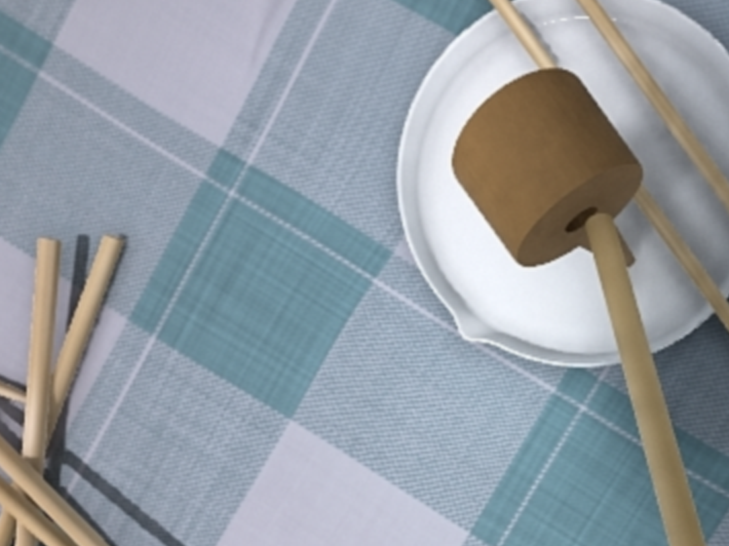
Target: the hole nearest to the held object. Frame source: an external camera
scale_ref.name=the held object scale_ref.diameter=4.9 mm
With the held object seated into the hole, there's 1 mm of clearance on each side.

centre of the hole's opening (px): (581, 220)
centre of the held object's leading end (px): (598, 220)
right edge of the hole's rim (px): (597, 207)
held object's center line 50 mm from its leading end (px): (678, 511)
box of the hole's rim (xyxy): [565, 206, 597, 232]
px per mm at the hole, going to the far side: 1.8
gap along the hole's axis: 2 mm
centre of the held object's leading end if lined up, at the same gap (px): (588, 229)
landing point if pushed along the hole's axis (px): (591, 210)
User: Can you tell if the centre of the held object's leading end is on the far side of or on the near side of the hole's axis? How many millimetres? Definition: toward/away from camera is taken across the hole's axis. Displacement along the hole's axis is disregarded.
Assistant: near side, 1 mm
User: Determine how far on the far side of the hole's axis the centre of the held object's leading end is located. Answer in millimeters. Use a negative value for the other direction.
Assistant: -1
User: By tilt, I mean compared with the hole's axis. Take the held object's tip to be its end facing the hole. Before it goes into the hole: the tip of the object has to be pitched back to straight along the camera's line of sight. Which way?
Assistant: Toward the lens
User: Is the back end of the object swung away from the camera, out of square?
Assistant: No
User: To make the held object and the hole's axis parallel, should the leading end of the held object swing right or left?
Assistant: left
